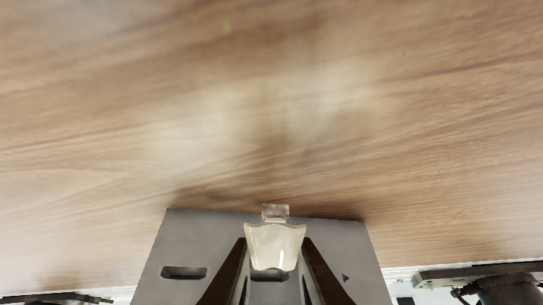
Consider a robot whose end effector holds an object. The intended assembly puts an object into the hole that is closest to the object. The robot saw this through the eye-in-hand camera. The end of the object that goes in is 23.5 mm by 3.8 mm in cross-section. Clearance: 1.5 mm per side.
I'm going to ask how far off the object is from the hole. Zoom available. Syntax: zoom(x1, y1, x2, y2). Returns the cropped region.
zoom(190, 145, 350, 305)
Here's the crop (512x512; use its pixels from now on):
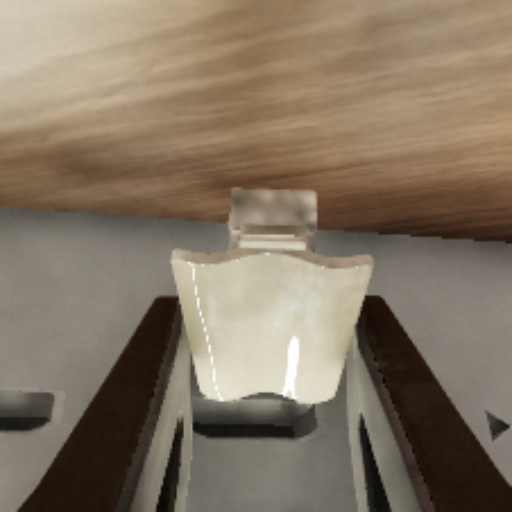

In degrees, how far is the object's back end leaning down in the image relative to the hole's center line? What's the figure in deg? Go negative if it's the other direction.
-1.1

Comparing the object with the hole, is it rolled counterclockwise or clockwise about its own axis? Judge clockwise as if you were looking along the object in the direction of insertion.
clockwise

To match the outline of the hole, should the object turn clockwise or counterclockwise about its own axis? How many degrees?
counterclockwise, 2.3°

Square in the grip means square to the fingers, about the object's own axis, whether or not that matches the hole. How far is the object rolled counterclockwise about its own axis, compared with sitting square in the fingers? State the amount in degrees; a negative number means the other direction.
-2.0

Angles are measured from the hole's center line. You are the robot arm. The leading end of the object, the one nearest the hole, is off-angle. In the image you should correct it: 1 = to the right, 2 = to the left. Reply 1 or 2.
2

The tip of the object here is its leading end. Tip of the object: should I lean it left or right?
Left.

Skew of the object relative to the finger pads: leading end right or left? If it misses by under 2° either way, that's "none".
none
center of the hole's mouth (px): [251, 418]
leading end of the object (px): [267, 393]
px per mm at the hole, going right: 4.9
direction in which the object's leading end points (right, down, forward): [0.00, 0.71, 0.71]

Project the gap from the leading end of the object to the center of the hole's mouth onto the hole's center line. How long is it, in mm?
Hard to tell when looking along the axis: about 6 to 22 mm. A side view would settle it.
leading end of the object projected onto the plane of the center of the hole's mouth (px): [250, 418]
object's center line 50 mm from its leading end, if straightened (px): [338, 284]
